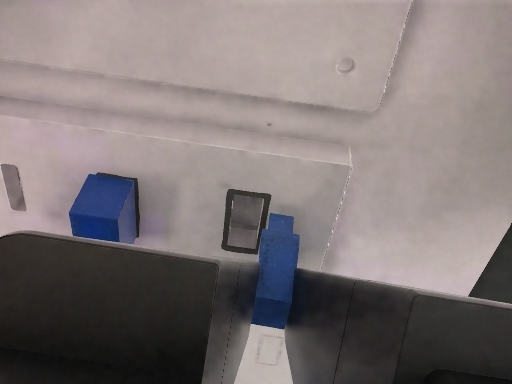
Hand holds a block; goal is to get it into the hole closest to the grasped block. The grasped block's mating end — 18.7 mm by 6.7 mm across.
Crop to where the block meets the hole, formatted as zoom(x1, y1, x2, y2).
zoom(140, 154, 370, 384)
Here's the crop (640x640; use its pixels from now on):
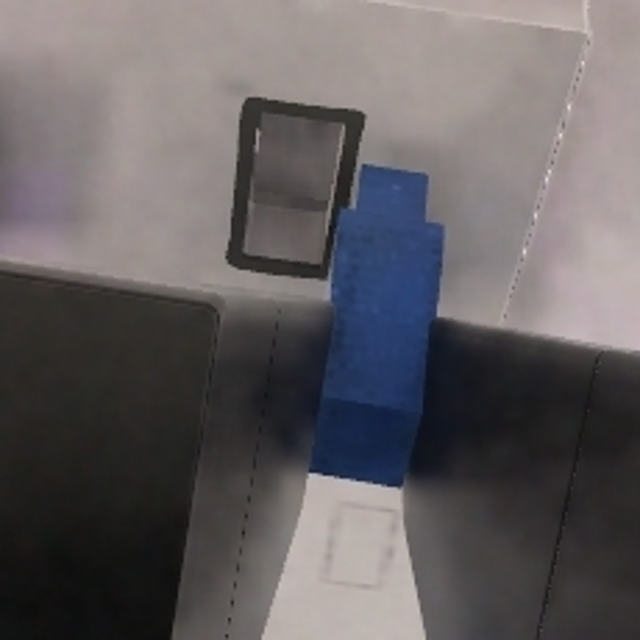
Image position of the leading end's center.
x=379, y=241
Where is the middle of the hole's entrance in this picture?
x=291, y=194
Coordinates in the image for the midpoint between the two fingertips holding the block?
x=379, y=349
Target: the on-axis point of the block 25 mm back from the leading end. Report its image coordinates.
x=363, y=432
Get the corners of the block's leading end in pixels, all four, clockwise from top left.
x=361, y=163, x=428, y=174, x=396, y=314, x=333, y=304
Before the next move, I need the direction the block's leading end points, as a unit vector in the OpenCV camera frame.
[0.08, -0.58, 0.81]
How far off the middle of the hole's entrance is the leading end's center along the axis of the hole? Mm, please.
3.8 mm
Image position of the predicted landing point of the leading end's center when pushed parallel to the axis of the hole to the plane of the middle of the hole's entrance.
x=381, y=214
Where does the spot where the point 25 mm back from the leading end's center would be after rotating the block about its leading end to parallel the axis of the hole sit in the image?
x=364, y=448
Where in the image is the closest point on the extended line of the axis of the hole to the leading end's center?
x=288, y=221
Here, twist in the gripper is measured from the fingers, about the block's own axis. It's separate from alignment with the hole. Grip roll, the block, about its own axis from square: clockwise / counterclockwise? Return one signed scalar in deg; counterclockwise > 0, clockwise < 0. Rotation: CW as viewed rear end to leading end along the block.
0.0
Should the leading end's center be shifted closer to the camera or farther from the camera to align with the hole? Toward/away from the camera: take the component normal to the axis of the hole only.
Closer
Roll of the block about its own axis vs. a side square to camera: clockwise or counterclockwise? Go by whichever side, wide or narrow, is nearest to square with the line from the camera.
Clockwise
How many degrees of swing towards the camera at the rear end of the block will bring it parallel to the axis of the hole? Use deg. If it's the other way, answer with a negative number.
-4.8
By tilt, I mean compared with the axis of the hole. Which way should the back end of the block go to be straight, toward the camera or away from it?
Away from the camera, by 4.8°.
